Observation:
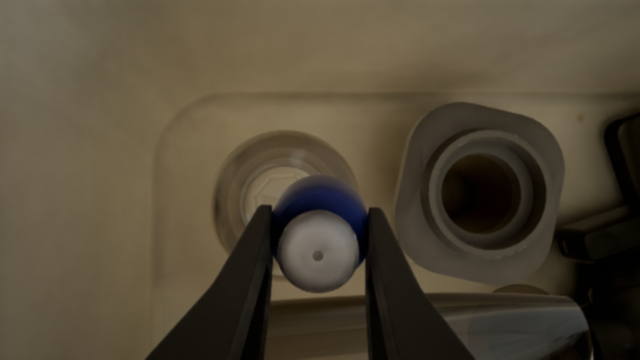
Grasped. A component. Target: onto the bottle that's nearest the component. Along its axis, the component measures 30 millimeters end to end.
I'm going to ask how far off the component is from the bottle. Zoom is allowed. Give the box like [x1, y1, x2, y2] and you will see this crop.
[240, 90, 460, 310]
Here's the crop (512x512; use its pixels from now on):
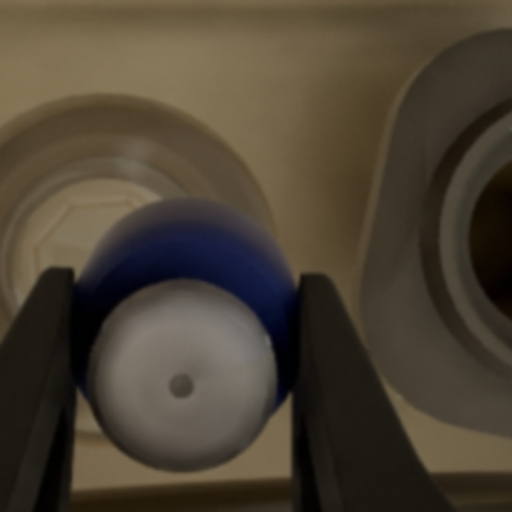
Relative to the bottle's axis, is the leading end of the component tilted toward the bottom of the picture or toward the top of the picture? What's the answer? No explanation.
up
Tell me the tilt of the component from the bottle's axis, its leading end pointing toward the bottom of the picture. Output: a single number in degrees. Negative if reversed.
-12.7
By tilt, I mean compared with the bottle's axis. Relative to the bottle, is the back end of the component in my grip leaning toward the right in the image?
No
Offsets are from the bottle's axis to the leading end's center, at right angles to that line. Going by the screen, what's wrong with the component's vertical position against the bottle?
It's low
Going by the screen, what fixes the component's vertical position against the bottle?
Bring it higher
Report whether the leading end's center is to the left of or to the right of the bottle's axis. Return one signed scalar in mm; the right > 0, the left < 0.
10
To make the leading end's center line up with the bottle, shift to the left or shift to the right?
left
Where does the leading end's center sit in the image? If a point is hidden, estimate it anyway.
x=187, y=306
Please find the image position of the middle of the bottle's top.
x=105, y=272
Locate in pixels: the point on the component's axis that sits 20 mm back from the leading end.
x=183, y=355
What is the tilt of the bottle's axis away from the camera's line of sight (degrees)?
0.6°
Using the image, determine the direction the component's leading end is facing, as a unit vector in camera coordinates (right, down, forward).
[0.02, -0.18, 0.98]
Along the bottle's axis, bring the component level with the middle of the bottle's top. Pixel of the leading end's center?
x=185, y=304
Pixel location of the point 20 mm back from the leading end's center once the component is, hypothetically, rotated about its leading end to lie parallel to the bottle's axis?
x=199, y=313
